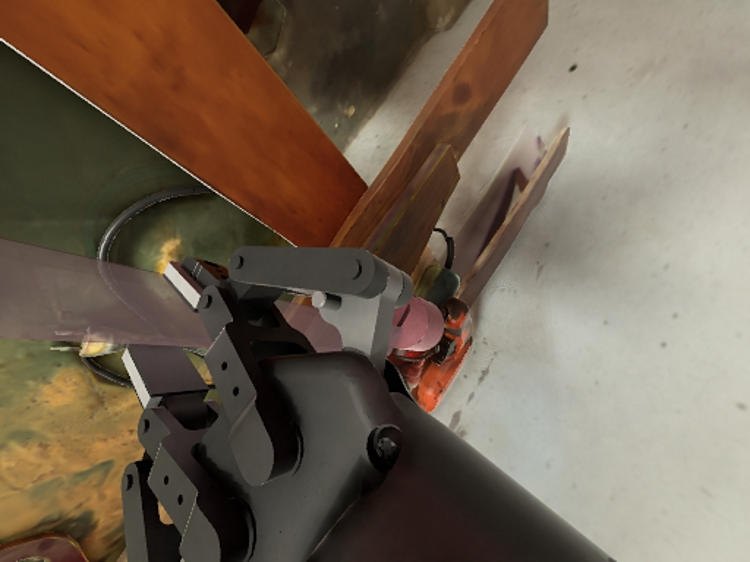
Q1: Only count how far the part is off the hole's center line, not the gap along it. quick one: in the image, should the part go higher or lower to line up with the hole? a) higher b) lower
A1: a

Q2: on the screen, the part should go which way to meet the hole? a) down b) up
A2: b

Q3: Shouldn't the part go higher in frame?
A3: Yes
